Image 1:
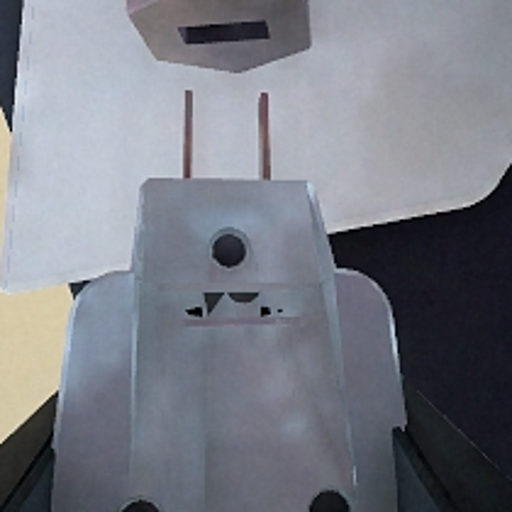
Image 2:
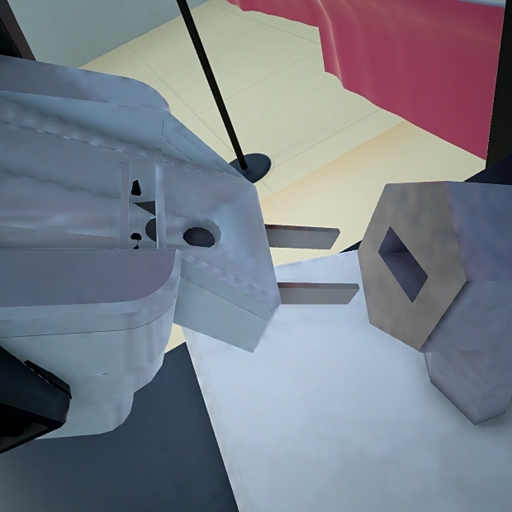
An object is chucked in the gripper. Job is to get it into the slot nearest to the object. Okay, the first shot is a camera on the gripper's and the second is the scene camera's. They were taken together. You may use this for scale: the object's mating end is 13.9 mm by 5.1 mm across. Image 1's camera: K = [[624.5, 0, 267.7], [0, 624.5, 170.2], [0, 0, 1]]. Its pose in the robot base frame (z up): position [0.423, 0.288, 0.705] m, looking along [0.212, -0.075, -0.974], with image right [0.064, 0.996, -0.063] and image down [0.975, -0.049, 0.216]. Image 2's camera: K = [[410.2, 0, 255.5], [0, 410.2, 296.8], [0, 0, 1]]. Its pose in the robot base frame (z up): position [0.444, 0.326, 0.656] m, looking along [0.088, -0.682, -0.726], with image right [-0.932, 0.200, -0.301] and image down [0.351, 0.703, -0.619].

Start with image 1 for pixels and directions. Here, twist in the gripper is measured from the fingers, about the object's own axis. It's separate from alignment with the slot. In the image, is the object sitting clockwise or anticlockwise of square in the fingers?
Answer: clockwise

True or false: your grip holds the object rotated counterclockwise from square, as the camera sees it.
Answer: False

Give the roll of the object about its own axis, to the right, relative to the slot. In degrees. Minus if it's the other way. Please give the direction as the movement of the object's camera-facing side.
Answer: 13.2

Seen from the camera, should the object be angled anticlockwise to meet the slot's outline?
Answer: Yes

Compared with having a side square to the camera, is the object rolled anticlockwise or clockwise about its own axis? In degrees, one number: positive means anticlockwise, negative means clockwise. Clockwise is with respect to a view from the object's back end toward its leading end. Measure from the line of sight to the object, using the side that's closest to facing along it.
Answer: -3.5

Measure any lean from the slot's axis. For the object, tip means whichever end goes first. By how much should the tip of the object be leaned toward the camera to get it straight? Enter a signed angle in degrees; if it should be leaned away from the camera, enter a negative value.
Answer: 1.7°

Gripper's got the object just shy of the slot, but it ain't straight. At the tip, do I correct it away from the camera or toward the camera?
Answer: Toward

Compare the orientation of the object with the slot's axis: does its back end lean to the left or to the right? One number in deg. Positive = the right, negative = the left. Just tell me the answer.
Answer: -0.3
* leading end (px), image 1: (226, 97)
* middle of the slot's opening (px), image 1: (224, 33)
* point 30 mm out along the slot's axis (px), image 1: (225, 201)
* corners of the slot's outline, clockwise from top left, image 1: (176, 27), (266, 20), (270, 38), (185, 45)
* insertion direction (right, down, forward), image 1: [-0.03, -0.96, 0.27]
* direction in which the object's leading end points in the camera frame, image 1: [-0.02, -0.95, 0.30]
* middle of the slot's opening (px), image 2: (400, 263)
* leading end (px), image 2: (343, 265)
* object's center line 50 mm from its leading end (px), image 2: (40, 256)
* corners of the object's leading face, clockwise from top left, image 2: (339, 227), (360, 289), (348, 305), (329, 245)
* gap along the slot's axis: 12 mm
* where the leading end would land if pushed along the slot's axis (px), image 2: (399, 265)
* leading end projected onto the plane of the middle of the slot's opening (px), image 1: (225, 34)
